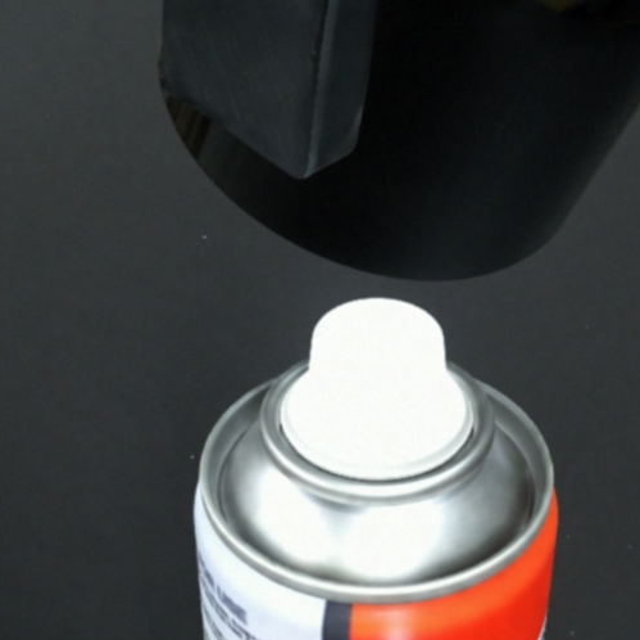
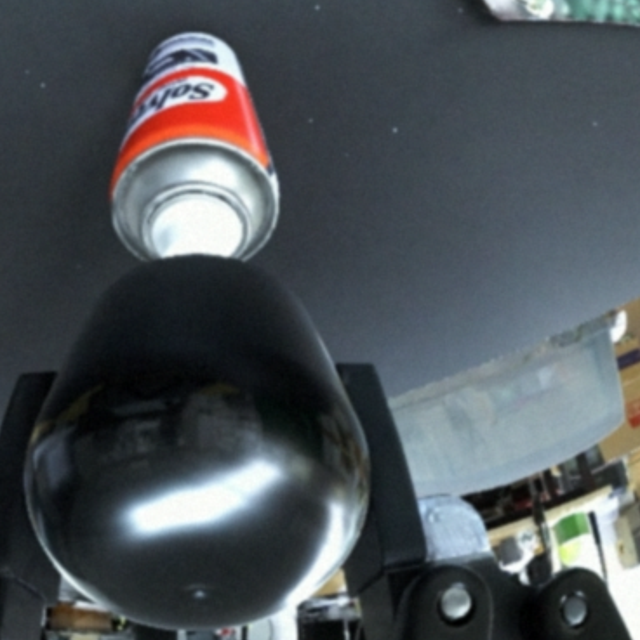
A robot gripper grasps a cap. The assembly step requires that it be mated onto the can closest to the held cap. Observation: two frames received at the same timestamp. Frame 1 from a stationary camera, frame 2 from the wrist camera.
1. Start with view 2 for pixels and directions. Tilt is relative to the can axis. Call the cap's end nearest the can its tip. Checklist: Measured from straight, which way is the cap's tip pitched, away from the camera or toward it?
The tip is pitched 25° away from the camera.

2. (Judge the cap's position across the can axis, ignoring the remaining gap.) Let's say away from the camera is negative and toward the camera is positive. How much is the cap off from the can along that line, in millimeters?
-0.9 mm

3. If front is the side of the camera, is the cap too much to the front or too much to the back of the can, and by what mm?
Too much to the back, 0.9 mm.
